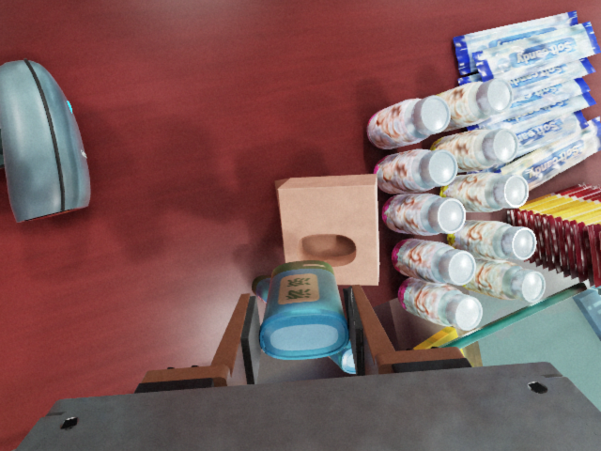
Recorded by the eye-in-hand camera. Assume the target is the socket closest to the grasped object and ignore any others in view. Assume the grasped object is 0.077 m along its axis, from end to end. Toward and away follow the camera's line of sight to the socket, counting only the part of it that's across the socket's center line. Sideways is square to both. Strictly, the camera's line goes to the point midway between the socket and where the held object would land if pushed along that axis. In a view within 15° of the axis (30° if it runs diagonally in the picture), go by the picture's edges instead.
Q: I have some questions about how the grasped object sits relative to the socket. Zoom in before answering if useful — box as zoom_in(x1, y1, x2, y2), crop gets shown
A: zoom_in(220, 220, 390, 390)
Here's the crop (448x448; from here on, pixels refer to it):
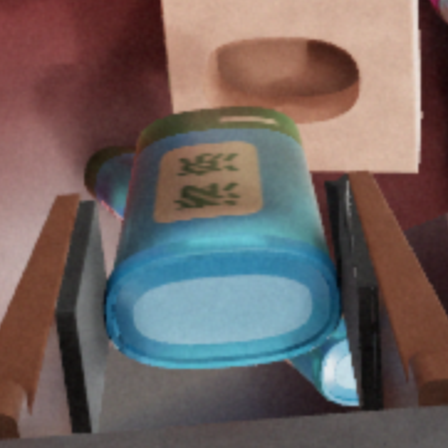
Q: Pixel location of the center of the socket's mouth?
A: (279, 81)
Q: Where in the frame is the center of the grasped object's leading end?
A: (219, 149)
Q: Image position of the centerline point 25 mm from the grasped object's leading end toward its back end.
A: (220, 190)
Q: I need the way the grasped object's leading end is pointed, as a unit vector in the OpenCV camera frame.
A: [0.00, -0.23, 0.97]
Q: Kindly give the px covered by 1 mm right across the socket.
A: 3.8
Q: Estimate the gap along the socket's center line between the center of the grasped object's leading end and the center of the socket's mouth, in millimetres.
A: 37.8
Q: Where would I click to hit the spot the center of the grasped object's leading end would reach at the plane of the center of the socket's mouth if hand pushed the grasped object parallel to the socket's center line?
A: (246, 91)
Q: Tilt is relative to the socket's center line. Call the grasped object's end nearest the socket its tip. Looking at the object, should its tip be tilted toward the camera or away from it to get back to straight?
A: toward
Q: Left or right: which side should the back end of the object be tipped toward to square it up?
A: Left
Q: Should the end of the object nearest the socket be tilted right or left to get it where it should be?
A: right
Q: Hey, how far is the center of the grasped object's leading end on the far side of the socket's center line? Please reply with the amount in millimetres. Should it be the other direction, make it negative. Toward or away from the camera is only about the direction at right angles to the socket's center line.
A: +6.6
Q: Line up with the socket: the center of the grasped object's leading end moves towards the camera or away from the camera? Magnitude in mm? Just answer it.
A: 6.6 mm towards
